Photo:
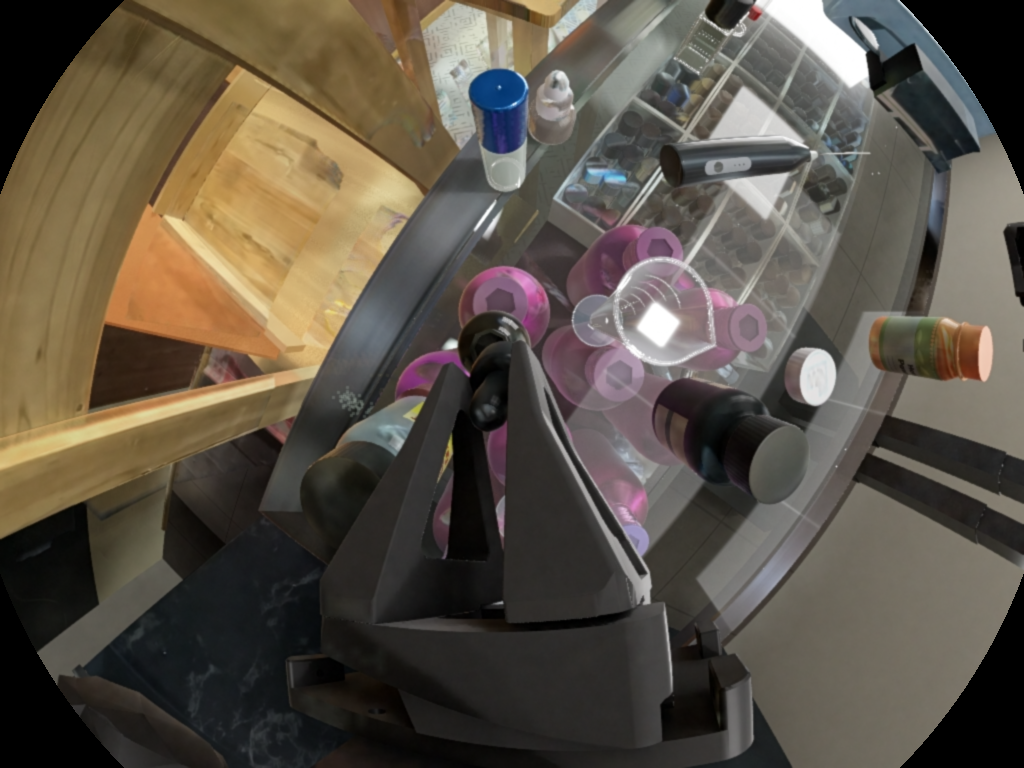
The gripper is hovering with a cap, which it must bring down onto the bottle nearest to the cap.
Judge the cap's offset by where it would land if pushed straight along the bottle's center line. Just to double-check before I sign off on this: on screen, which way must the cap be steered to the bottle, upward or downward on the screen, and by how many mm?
Upward, 6 mm

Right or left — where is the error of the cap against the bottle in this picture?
Right

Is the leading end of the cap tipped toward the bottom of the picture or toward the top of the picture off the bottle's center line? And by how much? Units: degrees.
18.6 degrees up

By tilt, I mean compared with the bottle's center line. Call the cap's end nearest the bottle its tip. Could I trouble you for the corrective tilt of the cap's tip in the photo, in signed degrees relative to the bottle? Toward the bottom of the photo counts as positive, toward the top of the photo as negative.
+18.6°

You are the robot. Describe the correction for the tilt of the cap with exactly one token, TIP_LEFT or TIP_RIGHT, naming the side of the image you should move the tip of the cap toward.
TIP_LEFT

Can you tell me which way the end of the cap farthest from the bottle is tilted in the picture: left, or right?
Left

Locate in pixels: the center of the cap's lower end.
(507, 369)

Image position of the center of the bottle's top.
(489, 349)

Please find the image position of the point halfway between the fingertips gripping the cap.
(490, 361)

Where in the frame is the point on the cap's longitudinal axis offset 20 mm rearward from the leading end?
(495, 395)

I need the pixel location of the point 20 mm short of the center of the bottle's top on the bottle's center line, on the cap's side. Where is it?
(485, 351)

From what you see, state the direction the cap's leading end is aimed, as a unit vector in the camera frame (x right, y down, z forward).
[0.17, -0.44, 0.88]

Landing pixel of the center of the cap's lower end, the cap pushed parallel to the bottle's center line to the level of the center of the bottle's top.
(509, 364)
